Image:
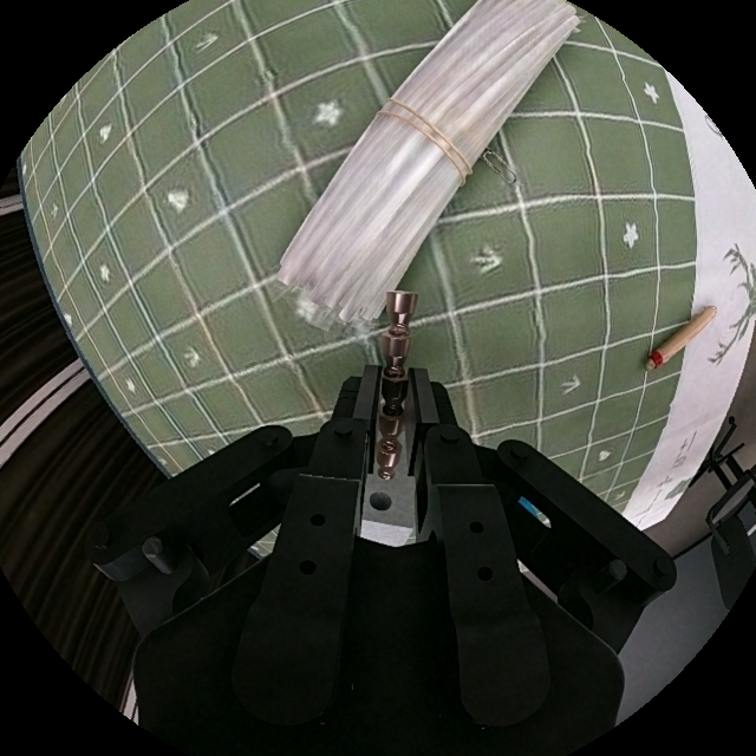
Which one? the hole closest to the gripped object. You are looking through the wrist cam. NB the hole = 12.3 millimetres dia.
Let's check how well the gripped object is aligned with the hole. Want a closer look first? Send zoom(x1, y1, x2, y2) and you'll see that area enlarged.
zoom(290, 390, 450, 550)
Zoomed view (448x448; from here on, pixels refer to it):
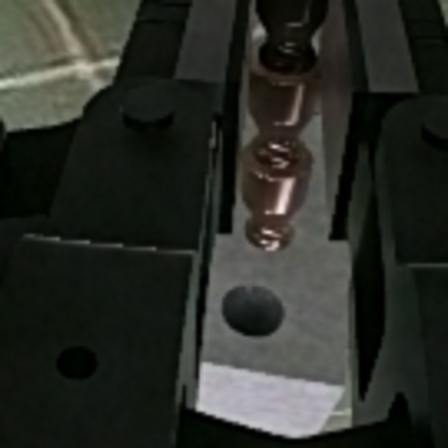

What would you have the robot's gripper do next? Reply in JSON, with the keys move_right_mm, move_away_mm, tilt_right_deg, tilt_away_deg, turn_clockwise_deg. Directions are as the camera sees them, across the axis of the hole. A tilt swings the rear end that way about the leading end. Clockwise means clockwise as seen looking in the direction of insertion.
{"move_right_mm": 1.4, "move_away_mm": 4.2, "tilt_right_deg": 10, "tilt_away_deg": -12, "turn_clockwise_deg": 0}
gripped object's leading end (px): [269, 236]
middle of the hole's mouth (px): [252, 310]
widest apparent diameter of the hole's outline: 64 px
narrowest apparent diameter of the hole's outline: 51 px
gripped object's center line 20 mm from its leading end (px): [278, 133]
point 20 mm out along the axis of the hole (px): [273, 250]
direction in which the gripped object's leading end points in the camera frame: [-0.06, 0.94, 0.33]
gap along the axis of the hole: 28.6 mm
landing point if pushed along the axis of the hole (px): [239, 325]
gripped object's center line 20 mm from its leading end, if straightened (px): [296, 154]
